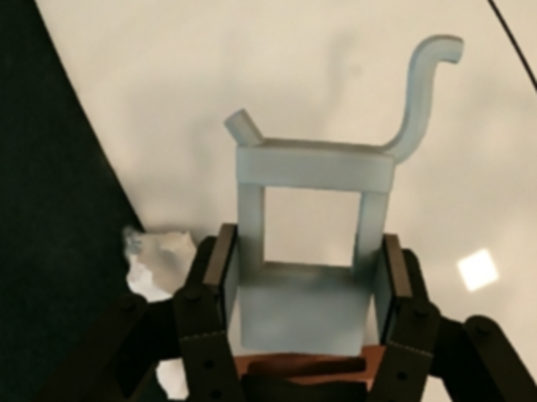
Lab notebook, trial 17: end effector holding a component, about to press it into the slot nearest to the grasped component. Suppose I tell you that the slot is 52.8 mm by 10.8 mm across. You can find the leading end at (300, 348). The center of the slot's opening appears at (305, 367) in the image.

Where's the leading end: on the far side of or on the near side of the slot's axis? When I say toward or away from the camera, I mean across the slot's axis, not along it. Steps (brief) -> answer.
Leading end at (300, 348), slot at (305, 367)
Gap along the axis ≈ 10.1 mm
Pushed straight in, it lands at (304, 363)
Its miss has a component of 3.7 px to the far side
Scale that way ≈ 1.71 px/mm
Offset = 3.7 / 1.71 = 2.2 mm
=> Far side
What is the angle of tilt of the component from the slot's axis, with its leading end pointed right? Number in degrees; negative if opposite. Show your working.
Leading end at (300, 348)
50 mm back along its center line: (308, 249)
If it were straight, that would be at (275, 253)
The difference has a component of 33.8 px right
At about 2.82 px/mm, that's 33.8 / 2.82 = 12.0 mm
Its rear end leans asin(12.0 / 50) = 14° that way, so its leading end points left
=> -14
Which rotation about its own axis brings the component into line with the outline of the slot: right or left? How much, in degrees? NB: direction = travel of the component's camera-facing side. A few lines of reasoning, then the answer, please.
Across its leading end, its midline runs from (241, 343) to (359, 351)
Matched to the slot, that would run from (242, 342) to (359, 352)
So it's rolled about 1° right
=> Left, 1°
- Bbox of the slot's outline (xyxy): [245, 352, 366, 380]
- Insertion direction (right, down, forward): [0.21, 0.79, 0.58]
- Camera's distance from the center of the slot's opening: 20.3 cm
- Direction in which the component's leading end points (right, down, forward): [-0.03, 0.82, 0.57]
